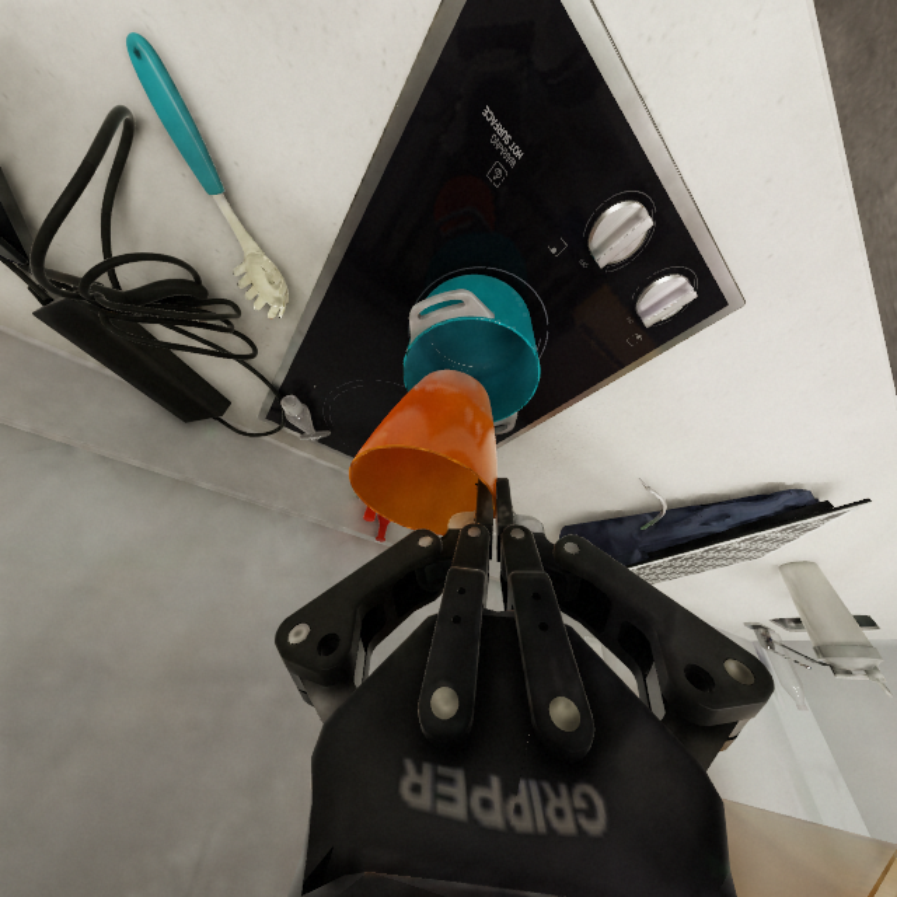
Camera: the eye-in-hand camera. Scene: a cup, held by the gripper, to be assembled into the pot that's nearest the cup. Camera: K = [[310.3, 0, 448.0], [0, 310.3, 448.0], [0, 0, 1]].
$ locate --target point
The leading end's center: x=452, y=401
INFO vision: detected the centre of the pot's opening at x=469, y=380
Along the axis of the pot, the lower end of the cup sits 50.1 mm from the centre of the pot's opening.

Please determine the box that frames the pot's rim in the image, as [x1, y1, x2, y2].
[404, 320, 538, 424]

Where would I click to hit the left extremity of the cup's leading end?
x=416, y=394

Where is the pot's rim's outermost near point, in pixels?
x=476, y=319

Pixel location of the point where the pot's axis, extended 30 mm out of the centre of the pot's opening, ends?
x=468, y=406

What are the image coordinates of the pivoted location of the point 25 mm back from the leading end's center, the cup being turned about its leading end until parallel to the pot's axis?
x=449, y=429

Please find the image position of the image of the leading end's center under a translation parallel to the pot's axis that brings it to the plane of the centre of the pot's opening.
x=457, y=355

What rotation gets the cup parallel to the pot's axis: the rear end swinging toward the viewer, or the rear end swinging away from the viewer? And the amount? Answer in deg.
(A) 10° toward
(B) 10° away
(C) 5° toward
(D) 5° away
D

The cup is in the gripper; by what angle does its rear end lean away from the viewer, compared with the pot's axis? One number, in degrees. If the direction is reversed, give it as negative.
-5

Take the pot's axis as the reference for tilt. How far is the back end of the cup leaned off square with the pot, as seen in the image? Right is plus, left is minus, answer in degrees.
-8°

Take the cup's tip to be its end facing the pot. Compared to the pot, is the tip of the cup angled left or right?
Right.

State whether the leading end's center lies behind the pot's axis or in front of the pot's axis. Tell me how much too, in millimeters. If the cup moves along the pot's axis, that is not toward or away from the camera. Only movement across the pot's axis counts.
In front, 24.5 mm

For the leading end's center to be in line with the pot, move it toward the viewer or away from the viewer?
Away
